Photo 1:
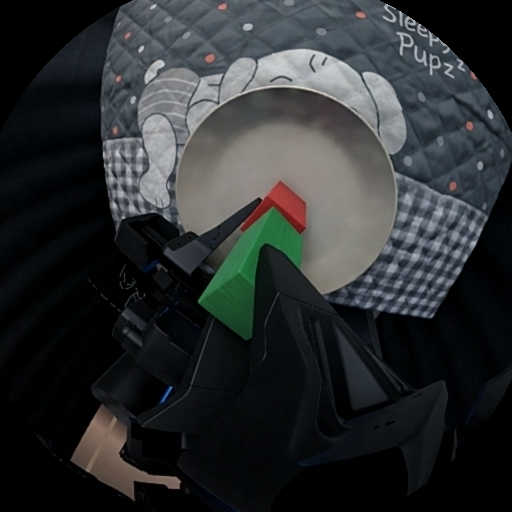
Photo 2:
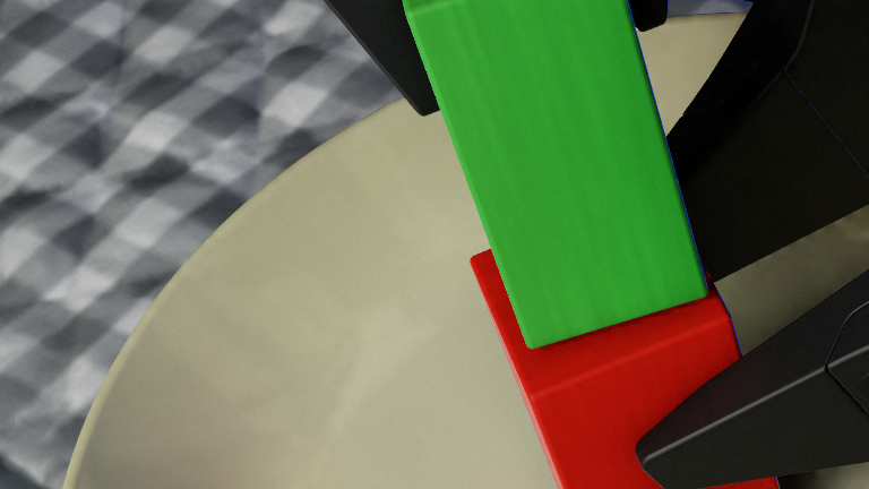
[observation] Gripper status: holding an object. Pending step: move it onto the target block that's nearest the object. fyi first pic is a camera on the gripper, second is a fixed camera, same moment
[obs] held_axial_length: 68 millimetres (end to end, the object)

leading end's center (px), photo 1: (273, 234)
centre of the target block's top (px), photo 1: (271, 228)
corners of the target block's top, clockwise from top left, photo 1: (267, 194), (306, 228), (274, 258), (238, 229)
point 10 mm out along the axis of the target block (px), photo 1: (268, 235)
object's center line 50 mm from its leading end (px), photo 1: (254, 283)
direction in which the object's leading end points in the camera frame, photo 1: [0.24, -0.52, 0.82]
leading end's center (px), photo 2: (600, 259)
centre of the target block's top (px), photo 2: (595, 283)
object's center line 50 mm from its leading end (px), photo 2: (522, 15)
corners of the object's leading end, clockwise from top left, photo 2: (495, 222), (668, 169), (711, 298), (528, 353)
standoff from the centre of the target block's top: 1.2 mm
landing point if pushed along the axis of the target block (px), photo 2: (601, 264)
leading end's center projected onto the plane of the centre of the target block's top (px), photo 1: (273, 233)

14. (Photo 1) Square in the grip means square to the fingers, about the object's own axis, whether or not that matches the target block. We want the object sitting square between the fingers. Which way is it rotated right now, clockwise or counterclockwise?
Right now it's rotated clockwise, by 6°.

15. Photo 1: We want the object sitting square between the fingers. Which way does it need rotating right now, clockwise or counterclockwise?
It needs rotating counterclockwise, by 6°.

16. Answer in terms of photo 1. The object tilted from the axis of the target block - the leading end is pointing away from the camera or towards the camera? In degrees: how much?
0°

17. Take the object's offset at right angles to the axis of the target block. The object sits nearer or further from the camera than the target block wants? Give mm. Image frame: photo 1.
Further, 3.1 mm.

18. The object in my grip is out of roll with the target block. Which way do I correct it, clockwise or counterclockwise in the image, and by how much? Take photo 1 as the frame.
Counterclockwise, by 7°.

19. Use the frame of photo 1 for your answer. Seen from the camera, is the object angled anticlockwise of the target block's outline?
No

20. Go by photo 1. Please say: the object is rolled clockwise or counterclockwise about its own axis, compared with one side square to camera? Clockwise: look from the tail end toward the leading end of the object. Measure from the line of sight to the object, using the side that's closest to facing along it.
clockwise
